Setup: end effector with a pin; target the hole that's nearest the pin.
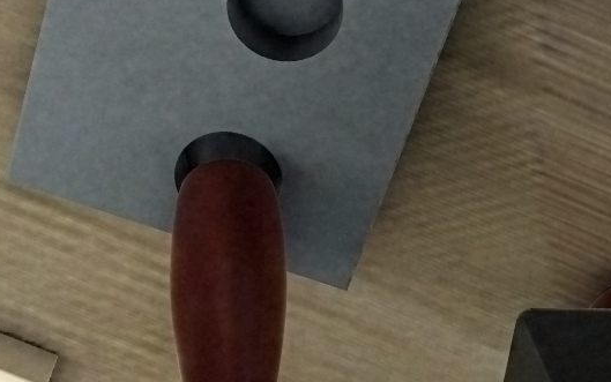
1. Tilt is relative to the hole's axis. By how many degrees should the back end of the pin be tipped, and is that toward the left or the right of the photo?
10.0°, toward the left.

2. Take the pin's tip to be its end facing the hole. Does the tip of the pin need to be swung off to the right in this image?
Yes.

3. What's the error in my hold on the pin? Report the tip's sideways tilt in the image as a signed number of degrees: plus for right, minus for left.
-10.0°

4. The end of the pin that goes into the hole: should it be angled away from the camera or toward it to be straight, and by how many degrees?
Away from the camera, 12.8°

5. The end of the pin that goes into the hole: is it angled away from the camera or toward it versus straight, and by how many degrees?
Toward the camera, 12.8°
